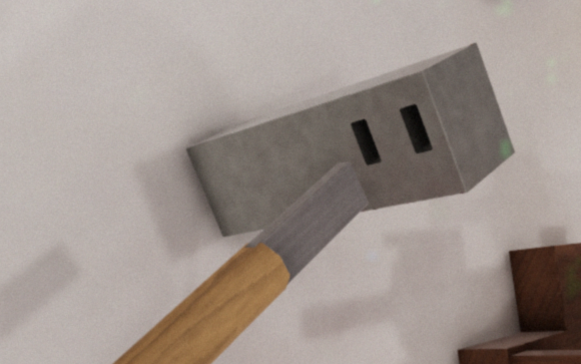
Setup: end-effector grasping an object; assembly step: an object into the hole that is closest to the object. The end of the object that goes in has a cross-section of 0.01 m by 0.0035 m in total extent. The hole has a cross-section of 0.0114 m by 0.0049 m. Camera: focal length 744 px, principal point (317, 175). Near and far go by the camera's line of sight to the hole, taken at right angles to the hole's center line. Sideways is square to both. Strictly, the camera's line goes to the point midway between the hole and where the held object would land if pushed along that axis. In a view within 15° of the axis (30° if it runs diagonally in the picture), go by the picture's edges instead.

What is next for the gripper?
Tilt the object's tail end 8 degrees toward the top of the picture and 8 degrees to the near side, pivoting on its leading end. Roll it 5 degrees counterclockwise, as seen from its tail end. Move the object 2.4 mm toward the top of the picture. Then slide it straight in.
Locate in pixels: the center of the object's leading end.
(354, 182)
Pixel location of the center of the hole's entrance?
(415, 129)
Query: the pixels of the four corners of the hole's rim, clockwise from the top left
(399, 108), (416, 103), (433, 149), (415, 154)
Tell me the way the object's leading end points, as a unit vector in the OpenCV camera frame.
[0.59, -0.52, 0.62]
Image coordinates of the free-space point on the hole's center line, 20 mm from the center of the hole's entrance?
(369, 158)
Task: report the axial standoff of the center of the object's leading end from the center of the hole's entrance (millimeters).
28.5
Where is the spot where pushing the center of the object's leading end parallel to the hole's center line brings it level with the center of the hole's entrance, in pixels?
(422, 137)
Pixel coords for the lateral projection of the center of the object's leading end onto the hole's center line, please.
(347, 172)
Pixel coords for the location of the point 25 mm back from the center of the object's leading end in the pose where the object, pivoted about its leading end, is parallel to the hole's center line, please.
(276, 233)
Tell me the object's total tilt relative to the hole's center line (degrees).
11
